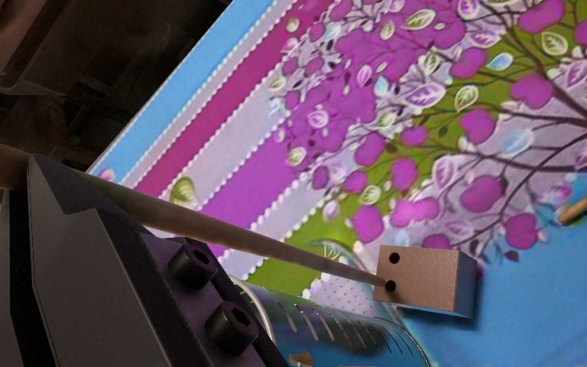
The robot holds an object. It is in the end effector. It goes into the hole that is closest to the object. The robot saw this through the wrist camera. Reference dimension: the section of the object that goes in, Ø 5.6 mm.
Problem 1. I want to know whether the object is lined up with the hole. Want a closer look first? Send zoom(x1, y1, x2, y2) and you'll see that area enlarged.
zoom(320, 240, 420, 340)
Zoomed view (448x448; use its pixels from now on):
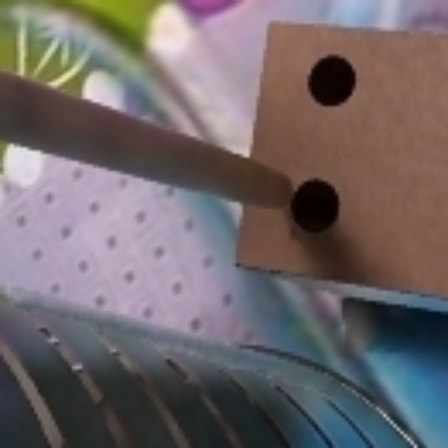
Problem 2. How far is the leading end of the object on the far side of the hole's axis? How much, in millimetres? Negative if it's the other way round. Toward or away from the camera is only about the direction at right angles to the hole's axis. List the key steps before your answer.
Leading end at (280, 191), hole at (315, 205)
Gap along the axis ≈ 3.6 mm
Pushed straight in, it lands at (293, 196)
Its miss has a component of 23.9 px farther from the camera
Scale that way ≈ 7.15 px/mm
Offset = 23.9 / 7.15 = 3.3 mm
Final answer: +3.3
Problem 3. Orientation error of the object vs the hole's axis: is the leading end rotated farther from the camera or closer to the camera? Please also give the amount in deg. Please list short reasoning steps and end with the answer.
If it were straight, the object would be seen about 29° from end-on
It's seen about 17° from end-on
Its tail end leans 29 - 17 = 12° closer to the camera, so its leading end points farther from the camera
Final answer: Farther, 12°
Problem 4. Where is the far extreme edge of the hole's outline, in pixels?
(292, 197)
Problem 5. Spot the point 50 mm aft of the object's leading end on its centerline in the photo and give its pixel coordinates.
(141, 149)
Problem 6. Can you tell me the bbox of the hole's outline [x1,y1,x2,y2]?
[290, 178, 339, 233]
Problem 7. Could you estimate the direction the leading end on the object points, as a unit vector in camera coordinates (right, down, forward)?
[0.46, 0.27, 0.85]
